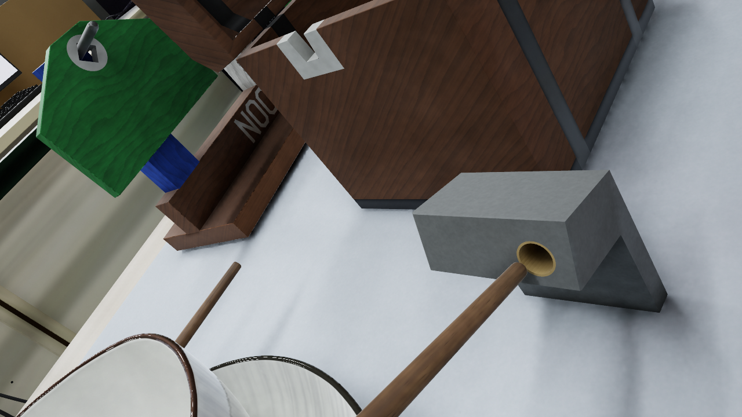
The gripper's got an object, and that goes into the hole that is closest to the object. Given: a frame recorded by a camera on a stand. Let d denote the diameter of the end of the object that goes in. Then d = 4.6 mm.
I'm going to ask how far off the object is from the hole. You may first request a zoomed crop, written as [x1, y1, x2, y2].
[450, 200, 580, 330]
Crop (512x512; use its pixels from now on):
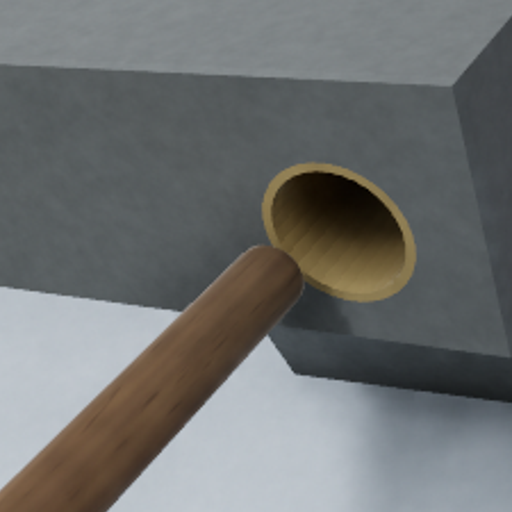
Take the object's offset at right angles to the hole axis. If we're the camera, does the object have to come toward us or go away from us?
toward us
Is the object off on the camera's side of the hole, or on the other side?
the other side
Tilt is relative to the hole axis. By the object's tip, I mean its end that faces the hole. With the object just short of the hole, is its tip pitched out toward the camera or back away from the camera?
Back away from the camera
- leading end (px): [276, 270]
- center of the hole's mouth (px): [337, 232]
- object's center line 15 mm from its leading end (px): [152, 399]
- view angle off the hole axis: 43.4°
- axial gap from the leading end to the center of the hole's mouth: 1.2 mm
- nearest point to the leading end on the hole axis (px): [328, 243]
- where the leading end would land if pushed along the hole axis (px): [285, 260]
